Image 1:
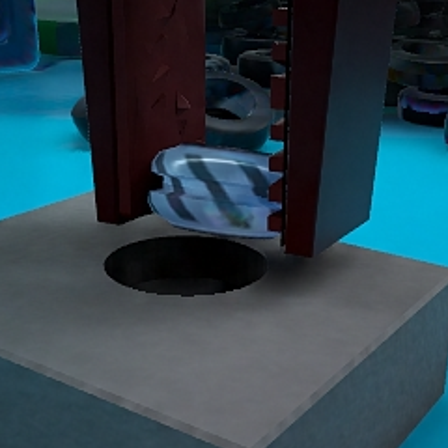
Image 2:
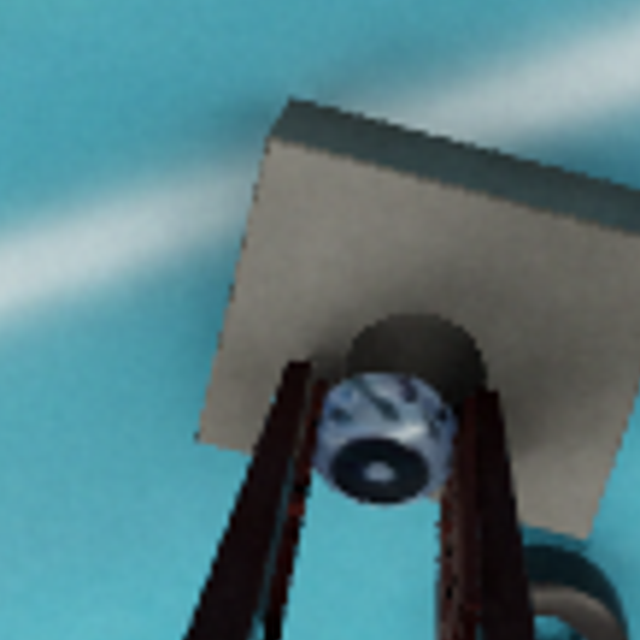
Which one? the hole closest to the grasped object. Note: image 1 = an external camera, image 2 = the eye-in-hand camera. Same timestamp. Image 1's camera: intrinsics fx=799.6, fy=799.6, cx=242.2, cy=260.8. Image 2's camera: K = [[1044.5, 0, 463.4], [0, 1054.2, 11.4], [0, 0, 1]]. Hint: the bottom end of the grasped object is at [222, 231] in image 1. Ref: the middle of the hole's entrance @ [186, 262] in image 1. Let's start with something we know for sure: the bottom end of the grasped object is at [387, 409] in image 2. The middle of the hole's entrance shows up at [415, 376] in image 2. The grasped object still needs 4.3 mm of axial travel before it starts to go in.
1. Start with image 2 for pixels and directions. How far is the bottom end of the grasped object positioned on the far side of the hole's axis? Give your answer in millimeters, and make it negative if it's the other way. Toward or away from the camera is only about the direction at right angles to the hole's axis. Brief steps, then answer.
Image 2: leading end at [387, 409], hole at [415, 376]
Image 1: leading end at [222, 231], hole at [186, 262]
Let g be the gap along the axis, d the offset away from image 2's camera, and s the offset to the right in image 2
s ≈ -3.8 mm
In image 2 it looks 5.5 mm out along the axis: 0.53 g + 0.85 d + 0.02 s = 5.5
In image 1 it looks 4.5 mm out along the axis: 0.93 g + 0.32 d + 0.18 s = 4.5
Solving: g = 4.2 mm, d = 3.9 mm
=> 3.9
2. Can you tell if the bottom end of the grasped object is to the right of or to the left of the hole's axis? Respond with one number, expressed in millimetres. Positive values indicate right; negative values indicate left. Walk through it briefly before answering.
Leading end at [387, 409], hole at [415, 376]
Gap along the axis ≈ 4.3 mm
Pushed straight in, it lands at [390, 394]
Its miss has a component of 22.8 px left
Scale that way ≈ 5.96 px/mm
Offset = 22.8 / 5.96 = 3.8 mm
=> -3.8
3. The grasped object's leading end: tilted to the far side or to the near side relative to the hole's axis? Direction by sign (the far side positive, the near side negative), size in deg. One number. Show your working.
Leading end at [387, 409]
10 mm back along its center line: [381, 462]
If it were straight, that would be at [381, 447]
The difference has a component of 15.8 px to the far side
At about 5.71 px/mm, that's 15.8 / 5.71 = 2.8 mm
Its rear end leans asin(2.8 / 10) = 16° that way, so its leading end points to the near side
=> -16
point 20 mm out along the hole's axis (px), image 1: [186, 126]
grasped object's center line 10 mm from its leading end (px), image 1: [231, 163]
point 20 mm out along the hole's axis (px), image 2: [406, 452]
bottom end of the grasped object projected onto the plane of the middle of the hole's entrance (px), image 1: [221, 259]
